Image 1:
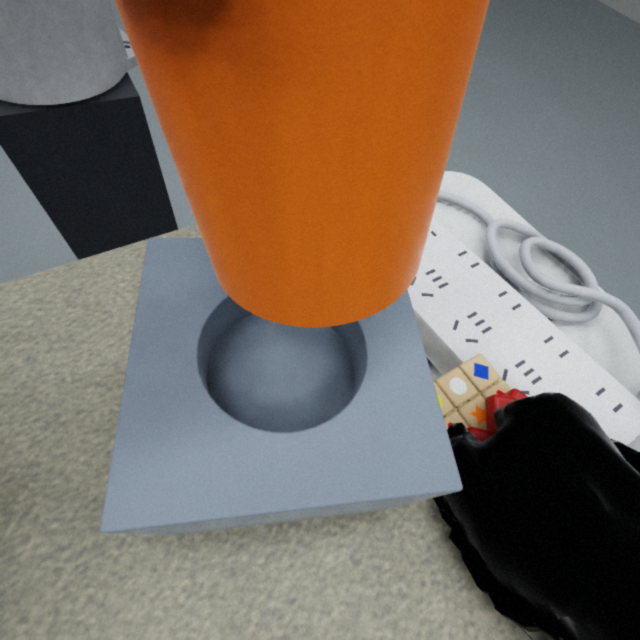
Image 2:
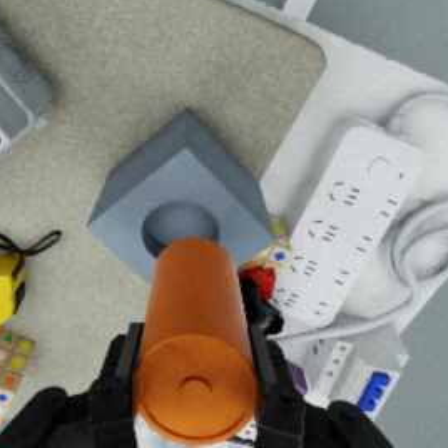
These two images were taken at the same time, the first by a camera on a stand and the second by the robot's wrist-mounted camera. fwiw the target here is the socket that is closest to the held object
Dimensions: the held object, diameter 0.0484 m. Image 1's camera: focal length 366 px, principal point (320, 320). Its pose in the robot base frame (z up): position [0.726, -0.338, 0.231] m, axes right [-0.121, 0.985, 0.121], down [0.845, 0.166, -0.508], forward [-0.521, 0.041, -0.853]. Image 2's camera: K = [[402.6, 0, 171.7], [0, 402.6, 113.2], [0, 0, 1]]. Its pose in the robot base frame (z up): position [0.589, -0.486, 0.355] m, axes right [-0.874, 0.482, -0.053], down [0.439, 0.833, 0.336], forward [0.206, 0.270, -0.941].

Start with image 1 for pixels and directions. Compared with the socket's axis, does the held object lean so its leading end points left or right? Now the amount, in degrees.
right, 9 degrees

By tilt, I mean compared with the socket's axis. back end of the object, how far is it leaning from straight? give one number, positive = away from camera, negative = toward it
+5°

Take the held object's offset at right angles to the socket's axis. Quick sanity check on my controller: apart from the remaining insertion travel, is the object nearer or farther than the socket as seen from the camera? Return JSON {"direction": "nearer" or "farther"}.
{"direction": "farther"}

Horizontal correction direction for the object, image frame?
left
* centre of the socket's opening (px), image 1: (284, 346)
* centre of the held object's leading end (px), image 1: (316, 246)
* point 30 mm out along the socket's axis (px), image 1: (289, 291)
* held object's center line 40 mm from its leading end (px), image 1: (306, 43)
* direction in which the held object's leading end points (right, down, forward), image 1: [0.03, 0.60, 0.80]
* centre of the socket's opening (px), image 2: (180, 234)
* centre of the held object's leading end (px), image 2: (195, 275)
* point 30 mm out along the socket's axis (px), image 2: (178, 265)
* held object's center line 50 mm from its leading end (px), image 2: (195, 336)
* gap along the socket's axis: 37.9 mm
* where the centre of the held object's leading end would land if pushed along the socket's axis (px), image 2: (195, 235)
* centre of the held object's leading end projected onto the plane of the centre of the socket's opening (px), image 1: (303, 325)

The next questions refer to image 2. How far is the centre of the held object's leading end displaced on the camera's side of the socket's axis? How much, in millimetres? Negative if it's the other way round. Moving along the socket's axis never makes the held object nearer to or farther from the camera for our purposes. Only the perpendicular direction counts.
+0.2
